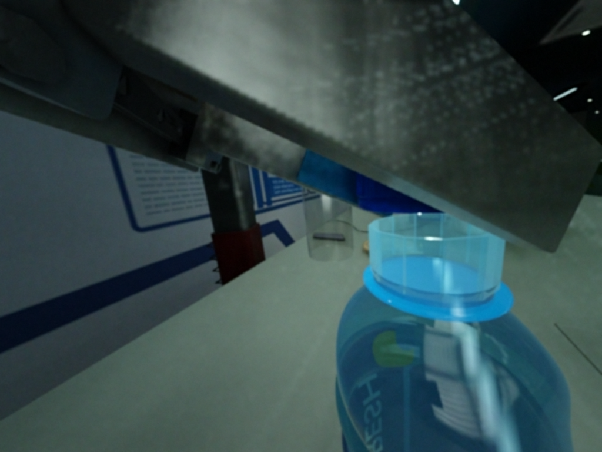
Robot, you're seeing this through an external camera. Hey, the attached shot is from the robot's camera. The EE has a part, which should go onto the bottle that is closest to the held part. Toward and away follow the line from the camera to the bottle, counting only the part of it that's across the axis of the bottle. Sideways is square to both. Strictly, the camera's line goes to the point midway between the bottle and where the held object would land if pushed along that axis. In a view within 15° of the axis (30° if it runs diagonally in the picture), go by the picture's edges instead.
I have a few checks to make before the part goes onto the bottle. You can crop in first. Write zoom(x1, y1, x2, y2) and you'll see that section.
zoom(320, 120, 600, 400)
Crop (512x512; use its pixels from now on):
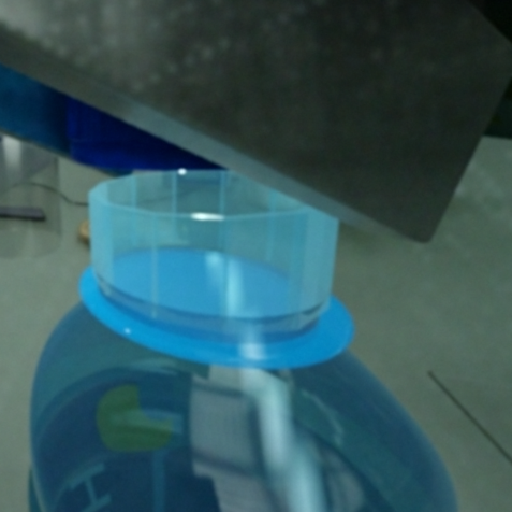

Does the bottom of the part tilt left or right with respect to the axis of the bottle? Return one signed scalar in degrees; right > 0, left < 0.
-1

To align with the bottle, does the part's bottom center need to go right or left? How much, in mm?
Right, 1.6 mm

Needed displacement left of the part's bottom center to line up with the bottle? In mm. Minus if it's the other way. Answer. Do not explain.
-1.6

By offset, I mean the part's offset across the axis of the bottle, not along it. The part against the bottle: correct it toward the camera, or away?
toward the camera

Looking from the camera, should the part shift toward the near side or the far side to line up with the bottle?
Near side

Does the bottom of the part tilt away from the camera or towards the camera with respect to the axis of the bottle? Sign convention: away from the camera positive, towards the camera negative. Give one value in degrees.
-1
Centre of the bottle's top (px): [194, 189]
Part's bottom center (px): [184, 153]
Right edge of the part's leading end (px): [340, 149]
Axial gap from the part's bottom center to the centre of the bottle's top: 6.0 mm
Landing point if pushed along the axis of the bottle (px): [184, 185]
